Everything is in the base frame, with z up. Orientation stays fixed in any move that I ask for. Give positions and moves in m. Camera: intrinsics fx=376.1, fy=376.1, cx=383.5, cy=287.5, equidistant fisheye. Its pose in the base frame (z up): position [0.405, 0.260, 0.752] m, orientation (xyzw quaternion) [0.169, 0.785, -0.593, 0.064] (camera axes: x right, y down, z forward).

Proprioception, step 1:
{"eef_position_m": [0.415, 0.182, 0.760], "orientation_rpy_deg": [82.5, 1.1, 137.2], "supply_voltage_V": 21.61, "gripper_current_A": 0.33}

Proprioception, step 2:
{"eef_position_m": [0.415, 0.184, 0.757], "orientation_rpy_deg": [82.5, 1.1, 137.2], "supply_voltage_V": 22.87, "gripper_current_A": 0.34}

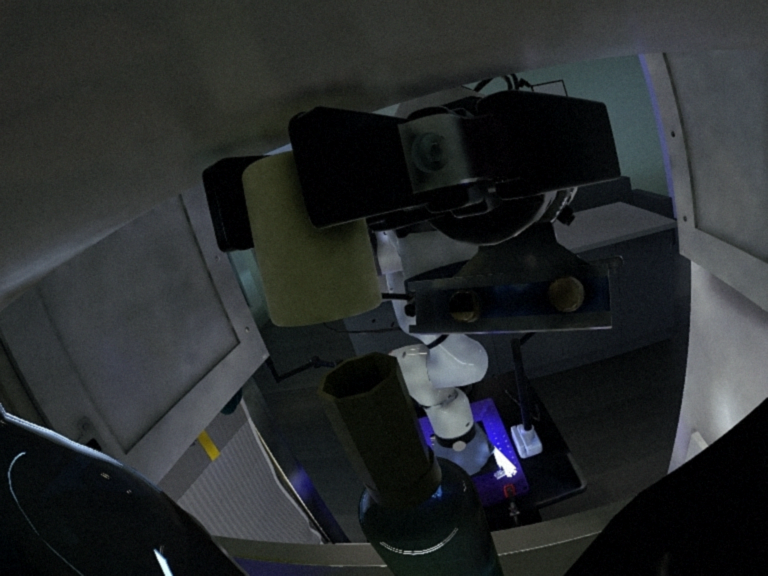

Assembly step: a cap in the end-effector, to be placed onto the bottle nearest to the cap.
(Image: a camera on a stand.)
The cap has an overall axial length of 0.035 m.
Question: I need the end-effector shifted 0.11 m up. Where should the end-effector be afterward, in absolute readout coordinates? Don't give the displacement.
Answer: [0.415, 0.184, 0.867]

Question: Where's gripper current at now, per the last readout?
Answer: 0.34 A
